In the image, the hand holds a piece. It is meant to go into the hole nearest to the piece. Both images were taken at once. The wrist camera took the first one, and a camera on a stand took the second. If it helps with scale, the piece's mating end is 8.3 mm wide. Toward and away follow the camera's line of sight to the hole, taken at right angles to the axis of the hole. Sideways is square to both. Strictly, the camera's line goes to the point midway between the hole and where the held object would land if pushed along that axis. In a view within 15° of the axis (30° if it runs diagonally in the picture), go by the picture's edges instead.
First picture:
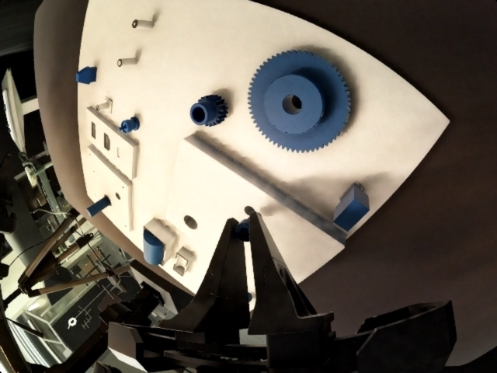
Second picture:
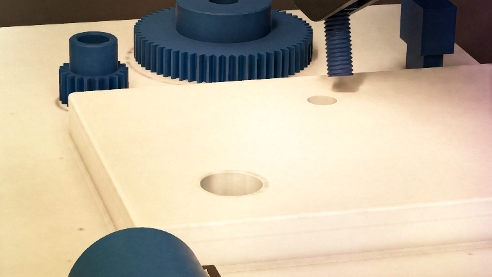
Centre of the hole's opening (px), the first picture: (249, 211)
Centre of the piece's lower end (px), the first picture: (256, 217)
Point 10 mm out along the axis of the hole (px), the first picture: (243, 218)
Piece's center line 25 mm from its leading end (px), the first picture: (246, 230)
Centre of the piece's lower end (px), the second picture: (340, 75)
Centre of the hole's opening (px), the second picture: (322, 99)
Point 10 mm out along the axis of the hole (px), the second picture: (323, 68)
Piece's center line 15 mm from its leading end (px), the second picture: (337, 27)
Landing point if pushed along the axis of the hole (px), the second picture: (339, 93)
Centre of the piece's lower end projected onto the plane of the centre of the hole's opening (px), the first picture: (259, 212)
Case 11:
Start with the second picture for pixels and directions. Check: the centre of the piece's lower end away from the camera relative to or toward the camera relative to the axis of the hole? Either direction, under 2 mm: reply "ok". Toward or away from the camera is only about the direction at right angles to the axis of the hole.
Away
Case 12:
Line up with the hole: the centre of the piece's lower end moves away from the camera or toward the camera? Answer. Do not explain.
Toward
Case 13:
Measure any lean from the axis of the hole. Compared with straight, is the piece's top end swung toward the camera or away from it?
The top end is swung away from the camera.
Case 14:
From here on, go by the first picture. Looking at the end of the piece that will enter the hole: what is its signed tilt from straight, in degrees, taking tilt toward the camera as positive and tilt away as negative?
-18°
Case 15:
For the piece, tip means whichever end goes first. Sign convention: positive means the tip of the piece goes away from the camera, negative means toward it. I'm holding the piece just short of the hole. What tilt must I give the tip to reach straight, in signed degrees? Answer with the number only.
-18
